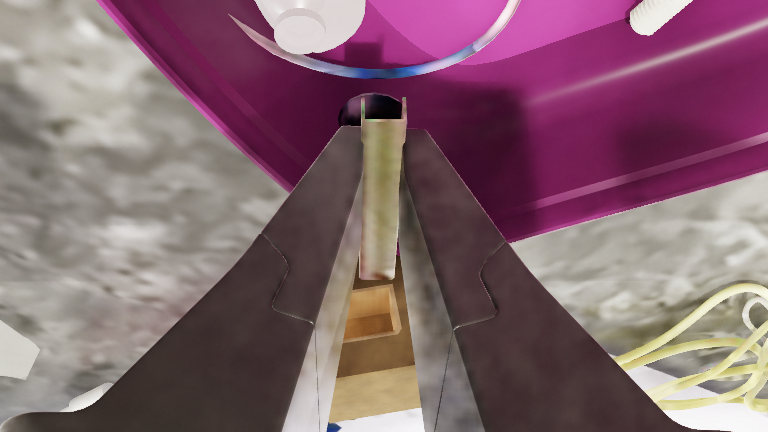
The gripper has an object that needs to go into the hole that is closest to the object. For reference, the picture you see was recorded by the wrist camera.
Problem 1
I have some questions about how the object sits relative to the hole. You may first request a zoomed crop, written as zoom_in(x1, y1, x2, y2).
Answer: zoom_in(240, 160, 470, 390)
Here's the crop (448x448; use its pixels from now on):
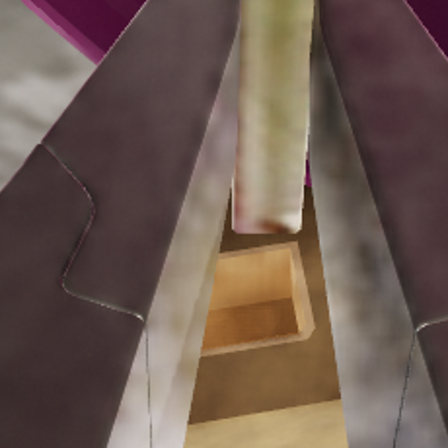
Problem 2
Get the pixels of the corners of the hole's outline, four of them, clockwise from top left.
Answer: (174, 266), (290, 248), (307, 332), (188, 352)
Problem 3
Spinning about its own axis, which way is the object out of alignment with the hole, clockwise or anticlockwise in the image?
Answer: It's out clockwise.
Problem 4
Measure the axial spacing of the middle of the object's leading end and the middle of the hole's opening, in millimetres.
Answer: 8 mm
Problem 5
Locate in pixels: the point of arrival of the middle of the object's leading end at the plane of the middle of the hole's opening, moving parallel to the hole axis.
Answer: (268, 250)
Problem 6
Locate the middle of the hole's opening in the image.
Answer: (240, 299)
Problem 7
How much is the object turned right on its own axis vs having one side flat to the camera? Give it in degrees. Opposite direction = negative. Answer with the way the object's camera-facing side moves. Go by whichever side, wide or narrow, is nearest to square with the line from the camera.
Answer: +3
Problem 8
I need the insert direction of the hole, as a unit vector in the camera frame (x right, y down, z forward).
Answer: [0.02, 0.59, 0.81]
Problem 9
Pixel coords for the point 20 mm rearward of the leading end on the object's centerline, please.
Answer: (271, 102)
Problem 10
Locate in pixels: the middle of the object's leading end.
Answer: (266, 212)
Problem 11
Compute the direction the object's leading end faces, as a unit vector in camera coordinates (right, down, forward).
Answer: [-0.03, 0.56, 0.83]
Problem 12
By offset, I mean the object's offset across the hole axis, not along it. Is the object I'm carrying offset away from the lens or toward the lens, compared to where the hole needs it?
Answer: It's offset away from the lens.
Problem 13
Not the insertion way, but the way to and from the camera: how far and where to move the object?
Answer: 6 mm closer to the camera
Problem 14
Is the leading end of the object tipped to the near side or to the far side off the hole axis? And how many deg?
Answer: Far side, 2 degrees
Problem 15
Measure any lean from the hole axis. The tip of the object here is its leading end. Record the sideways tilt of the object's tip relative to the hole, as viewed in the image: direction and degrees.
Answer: Left, 3°
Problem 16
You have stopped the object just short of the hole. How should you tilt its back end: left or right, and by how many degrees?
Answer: Left, 3°
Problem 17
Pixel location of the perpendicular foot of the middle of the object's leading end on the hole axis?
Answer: (237, 261)
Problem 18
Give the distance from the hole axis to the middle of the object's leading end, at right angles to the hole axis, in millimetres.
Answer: 7 mm
